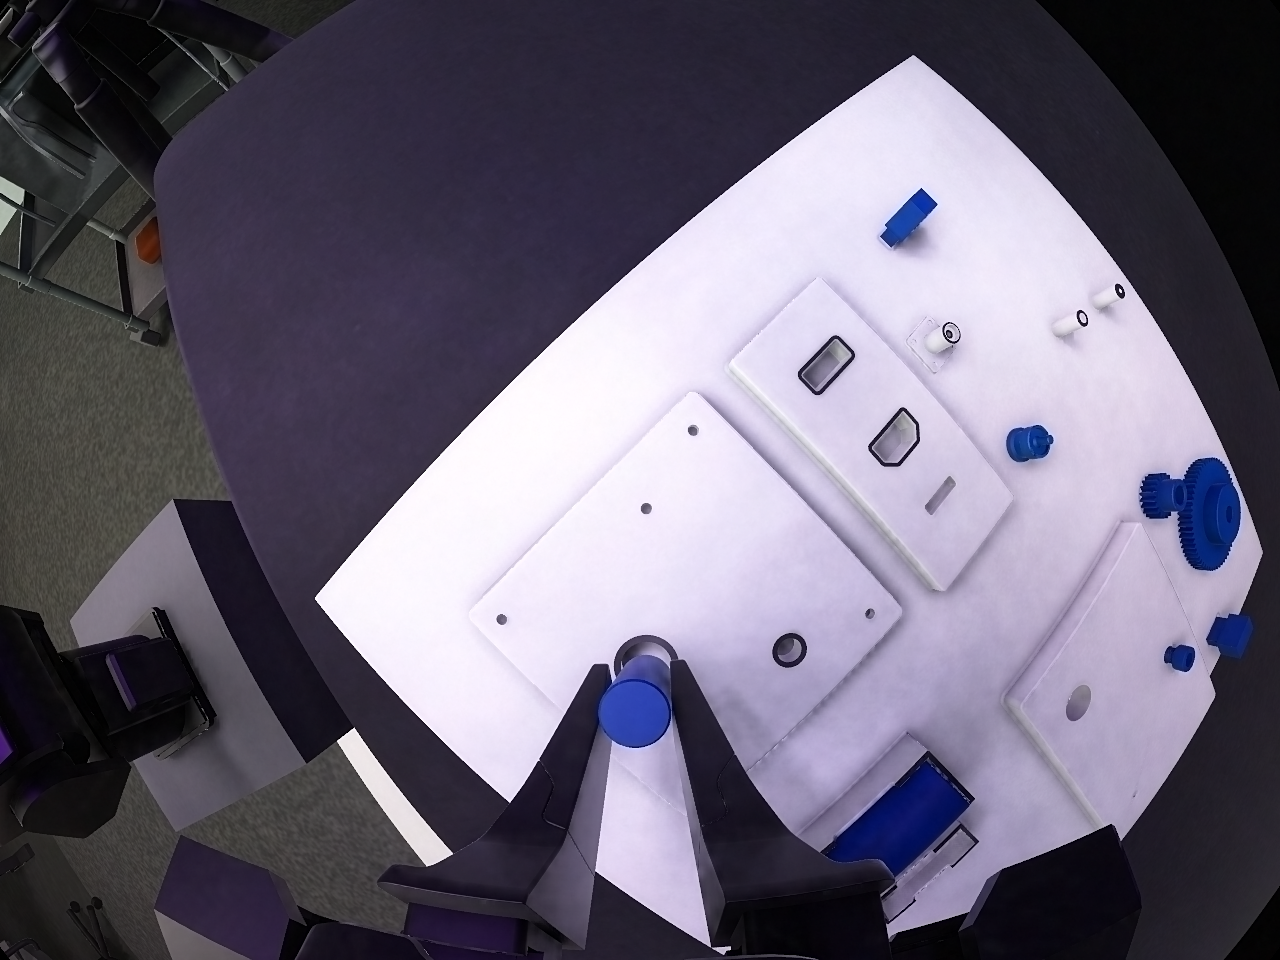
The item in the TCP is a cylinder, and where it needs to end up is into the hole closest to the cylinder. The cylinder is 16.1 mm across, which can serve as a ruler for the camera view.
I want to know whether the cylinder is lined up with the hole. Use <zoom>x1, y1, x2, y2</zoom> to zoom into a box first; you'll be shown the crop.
<zoom>550, 620, 770, 840</zoom>
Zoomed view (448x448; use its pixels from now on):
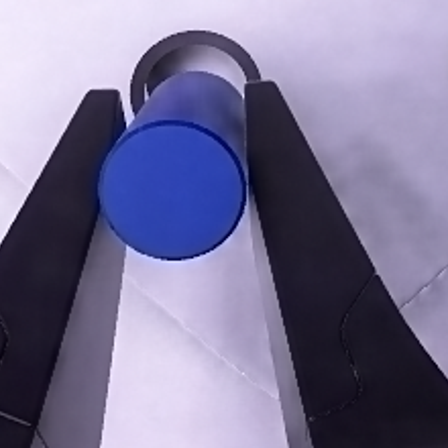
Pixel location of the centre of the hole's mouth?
(196,94)
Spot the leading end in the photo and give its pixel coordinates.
(196,122)
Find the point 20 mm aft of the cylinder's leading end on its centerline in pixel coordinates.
(188,145)
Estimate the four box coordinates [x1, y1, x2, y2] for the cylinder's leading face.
[143, 70, 249, 173]
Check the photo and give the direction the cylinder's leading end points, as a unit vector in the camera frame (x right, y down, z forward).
[0.06, 0.21, 0.98]
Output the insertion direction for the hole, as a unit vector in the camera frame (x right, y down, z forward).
[0.00, 0.05, 1.00]
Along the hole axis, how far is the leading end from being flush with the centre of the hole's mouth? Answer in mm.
15.5 mm
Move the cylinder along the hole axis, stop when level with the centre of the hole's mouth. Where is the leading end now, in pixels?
(194,93)
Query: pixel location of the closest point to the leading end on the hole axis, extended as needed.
(198,122)
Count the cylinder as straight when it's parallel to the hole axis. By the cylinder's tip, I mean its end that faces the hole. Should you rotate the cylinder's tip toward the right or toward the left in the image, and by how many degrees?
Toward the left, 3°
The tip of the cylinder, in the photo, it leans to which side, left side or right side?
right
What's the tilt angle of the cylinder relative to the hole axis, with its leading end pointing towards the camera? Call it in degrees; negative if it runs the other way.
-9
